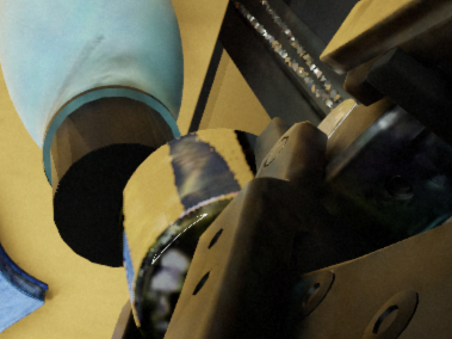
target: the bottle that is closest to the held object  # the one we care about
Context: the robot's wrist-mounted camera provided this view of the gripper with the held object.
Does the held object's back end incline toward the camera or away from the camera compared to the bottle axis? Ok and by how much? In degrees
1° toward

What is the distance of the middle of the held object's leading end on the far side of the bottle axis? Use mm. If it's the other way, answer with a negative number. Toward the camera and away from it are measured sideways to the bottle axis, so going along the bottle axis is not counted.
-6.6

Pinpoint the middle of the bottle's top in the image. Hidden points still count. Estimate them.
(124, 208)

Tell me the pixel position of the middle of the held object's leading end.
(211, 217)

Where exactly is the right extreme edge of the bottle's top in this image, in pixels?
(193, 187)

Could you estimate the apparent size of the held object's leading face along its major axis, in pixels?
191

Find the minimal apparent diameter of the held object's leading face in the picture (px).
164

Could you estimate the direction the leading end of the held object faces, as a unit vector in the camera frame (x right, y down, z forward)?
[-0.15, -0.50, 0.85]

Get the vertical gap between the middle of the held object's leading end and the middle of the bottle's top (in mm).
25.8

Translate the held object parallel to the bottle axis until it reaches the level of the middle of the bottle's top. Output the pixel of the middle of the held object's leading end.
(190, 162)

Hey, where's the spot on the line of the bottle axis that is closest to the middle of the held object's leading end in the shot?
(137, 267)
